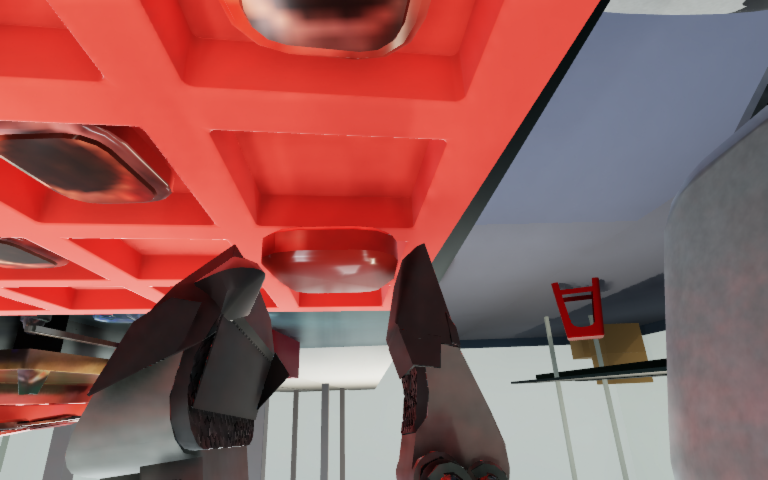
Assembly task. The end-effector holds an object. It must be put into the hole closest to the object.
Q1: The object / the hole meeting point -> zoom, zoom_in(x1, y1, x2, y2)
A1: zoom_in(90, 0, 500, 410)
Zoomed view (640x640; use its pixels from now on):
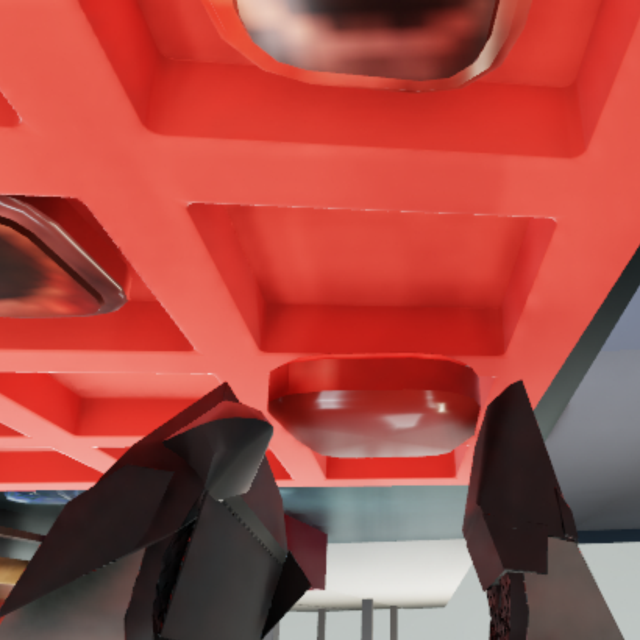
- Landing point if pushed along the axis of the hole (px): [381, 306]

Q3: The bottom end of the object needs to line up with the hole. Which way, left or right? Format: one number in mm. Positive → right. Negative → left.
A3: 0.2

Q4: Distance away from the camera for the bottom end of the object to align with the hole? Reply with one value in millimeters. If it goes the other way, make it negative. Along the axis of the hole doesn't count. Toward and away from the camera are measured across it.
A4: -2.7

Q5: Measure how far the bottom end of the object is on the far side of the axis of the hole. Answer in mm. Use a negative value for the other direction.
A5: 2.7
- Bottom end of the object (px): [380, 384]
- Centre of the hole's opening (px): [382, 299]
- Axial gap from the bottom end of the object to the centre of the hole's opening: 15.0 mm
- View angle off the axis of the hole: 63 degrees
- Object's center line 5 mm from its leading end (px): [380, 412]
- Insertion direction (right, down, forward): [-0.04, -0.93, 0.35]
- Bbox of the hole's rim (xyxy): [183, 204, 565, 356]
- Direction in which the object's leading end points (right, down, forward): [-0.03, -0.95, 0.31]

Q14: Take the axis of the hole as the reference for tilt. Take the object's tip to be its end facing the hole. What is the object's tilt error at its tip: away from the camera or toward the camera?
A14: The tip is off by 3° toward the camera.

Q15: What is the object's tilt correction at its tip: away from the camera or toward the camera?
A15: The tip needs 3° away from the camera.
